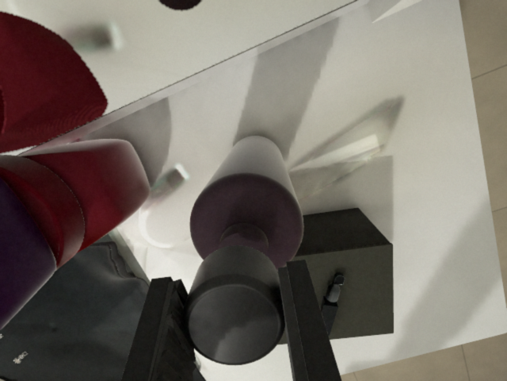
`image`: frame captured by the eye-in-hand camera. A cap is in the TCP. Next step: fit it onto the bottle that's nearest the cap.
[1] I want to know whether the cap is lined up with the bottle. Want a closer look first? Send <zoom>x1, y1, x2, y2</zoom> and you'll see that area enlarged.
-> <zoom>190, 180, 390, 380</zoom>
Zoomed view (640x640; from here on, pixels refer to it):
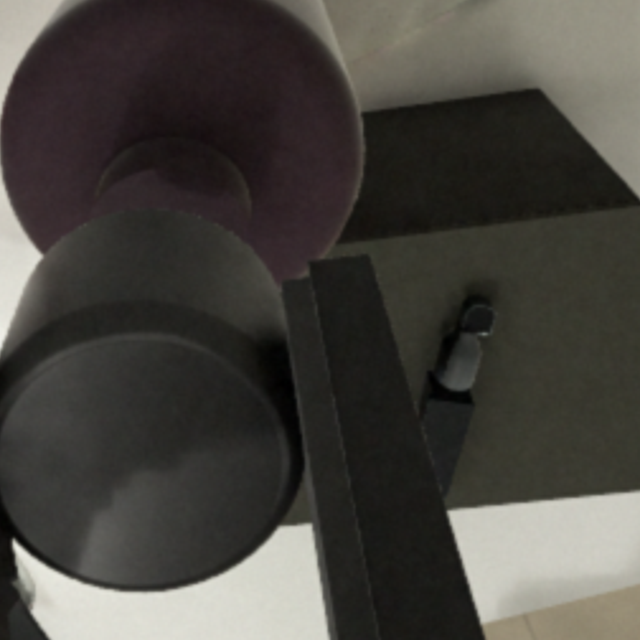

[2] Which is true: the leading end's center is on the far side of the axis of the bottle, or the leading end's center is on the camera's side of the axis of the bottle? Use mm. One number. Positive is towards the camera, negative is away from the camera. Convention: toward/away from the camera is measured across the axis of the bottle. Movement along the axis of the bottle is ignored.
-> 3.1

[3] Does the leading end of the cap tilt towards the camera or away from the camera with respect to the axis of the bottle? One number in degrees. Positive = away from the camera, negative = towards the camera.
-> 5

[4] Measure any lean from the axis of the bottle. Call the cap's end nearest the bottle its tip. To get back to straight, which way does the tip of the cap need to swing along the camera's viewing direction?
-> Toward the camera

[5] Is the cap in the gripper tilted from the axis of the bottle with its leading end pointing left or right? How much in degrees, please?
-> Left, 2 degrees

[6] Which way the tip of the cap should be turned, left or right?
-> It should be turned to the right.
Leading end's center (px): (151, 330)
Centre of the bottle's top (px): (168, 243)
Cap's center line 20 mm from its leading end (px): (141, 443)
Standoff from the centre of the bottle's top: 25.1 mm
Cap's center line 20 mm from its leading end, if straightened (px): (133, 456)
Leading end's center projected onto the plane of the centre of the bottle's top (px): (167, 225)
